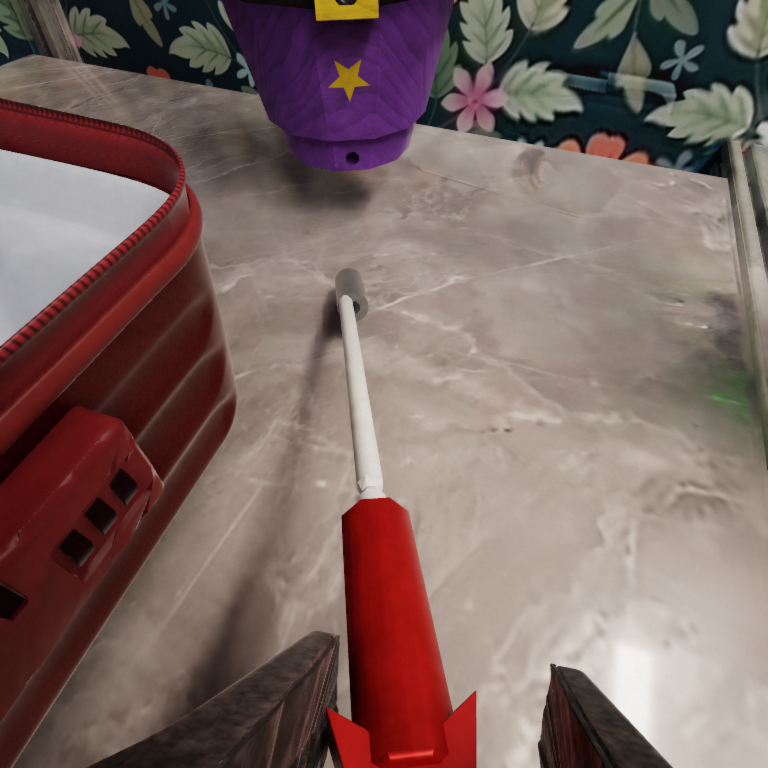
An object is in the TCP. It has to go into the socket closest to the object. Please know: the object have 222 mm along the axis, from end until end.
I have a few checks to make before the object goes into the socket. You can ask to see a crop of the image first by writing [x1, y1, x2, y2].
[300, 250, 400, 350]
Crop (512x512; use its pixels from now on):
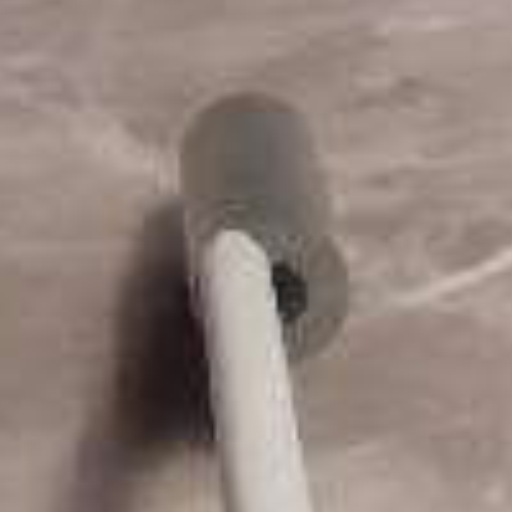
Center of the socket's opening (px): (272, 296)
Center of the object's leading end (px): (230, 239)
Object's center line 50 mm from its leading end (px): (258, 448)
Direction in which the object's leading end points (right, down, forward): [-0.11, -0.47, 0.88]
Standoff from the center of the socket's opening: 2.0 mm
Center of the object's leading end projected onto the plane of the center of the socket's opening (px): (228, 231)
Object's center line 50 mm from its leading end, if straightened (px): (262, 486)

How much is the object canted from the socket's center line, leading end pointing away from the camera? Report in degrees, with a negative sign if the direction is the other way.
4

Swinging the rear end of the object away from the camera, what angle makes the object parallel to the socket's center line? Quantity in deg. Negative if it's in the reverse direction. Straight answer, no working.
4

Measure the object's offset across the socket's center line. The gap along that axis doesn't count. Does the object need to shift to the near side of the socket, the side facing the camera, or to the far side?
far

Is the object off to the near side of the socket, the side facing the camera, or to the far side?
near
